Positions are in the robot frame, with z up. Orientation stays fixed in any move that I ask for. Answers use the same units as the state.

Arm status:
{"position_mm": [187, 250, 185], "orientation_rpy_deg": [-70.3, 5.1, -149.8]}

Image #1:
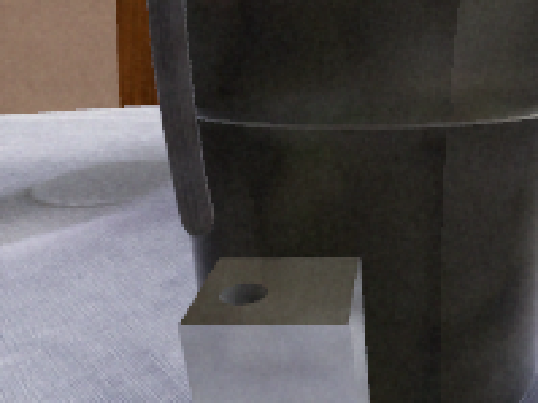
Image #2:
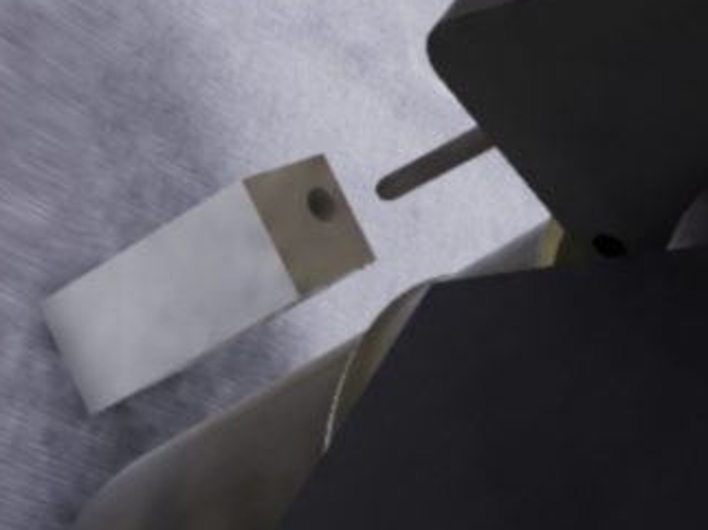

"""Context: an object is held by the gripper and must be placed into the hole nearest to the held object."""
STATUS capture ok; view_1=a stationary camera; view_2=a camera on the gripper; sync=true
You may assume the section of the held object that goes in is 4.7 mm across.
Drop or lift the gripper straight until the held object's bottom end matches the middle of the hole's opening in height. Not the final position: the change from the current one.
[0, 0, -7]

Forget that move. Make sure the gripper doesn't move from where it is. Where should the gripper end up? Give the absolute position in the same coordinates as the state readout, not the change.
[187, 250, 185]
